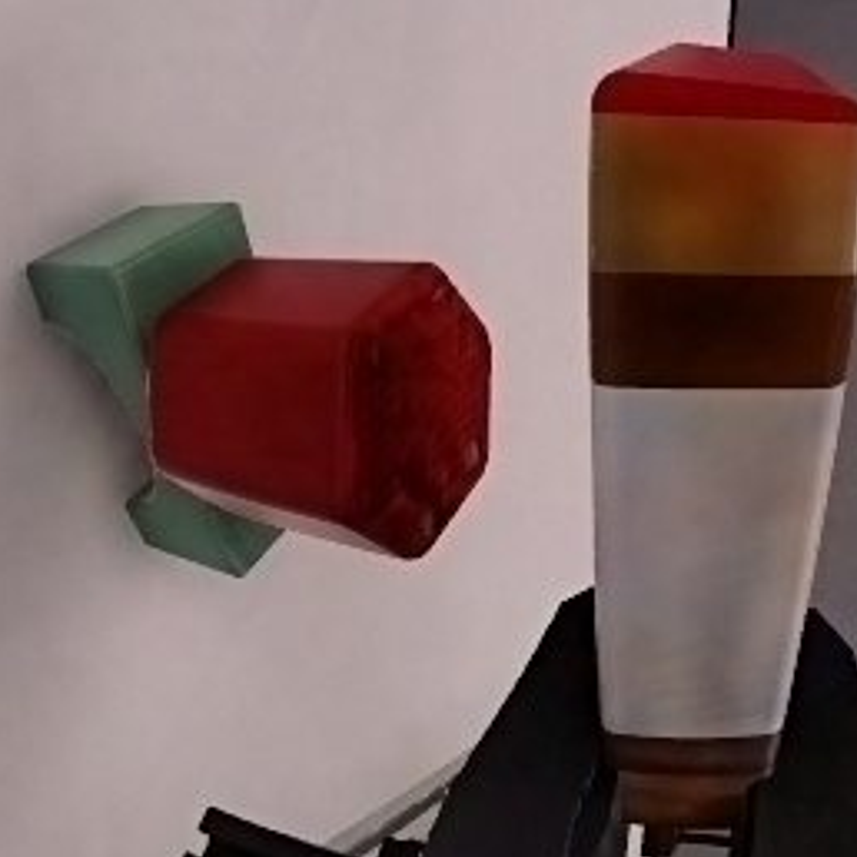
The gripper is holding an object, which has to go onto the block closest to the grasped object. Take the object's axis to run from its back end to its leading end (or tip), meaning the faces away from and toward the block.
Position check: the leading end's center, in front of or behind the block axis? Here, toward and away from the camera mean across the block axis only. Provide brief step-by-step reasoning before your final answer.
Leading end at (629, 430), block at (432, 412)
Gap along the axis ≈ 34.9 mm
Pushed straight on, it lands at (356, 398)
Its miss has a component of 77.5 px toward the viewer
Scale that way ≈ 4.22 px/mm
Offset = 77.5 / 4.22 = 18.4 mm
Answer: In front

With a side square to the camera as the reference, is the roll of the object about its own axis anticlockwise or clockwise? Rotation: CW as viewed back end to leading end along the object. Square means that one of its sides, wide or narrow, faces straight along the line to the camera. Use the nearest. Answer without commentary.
Anticlockwise

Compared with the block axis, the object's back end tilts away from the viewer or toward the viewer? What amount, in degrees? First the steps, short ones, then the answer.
Leading end at (629, 430)
10 mm back along its center line: (726, 437)
If it were straight, that would be at (725, 439)
The difference has a component of 3.1 px away from the viewer
At about 1.66 px/mm, that's 3.1 / 1.66 = 1.9 mm
Its back end leans asin(1.9 / 10) = 11° that way, so its leading end points toward the viewer
Answer: Away, 11°

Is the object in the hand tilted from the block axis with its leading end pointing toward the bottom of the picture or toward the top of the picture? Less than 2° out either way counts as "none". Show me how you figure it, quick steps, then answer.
Leading end at (629, 430)
10 mm back along its center line: (726, 437)
If it were straight, that would be at (725, 439)
The difference has a component of 1.3 px toward the top of the picture
At about 9.84 px/mm, that's 1.3 / 9.84 = 0.1 mm
Its back end leans asin(0.1 / 10) = 1° that way, so its leading end points toward the bottom of the picture
Answer: none
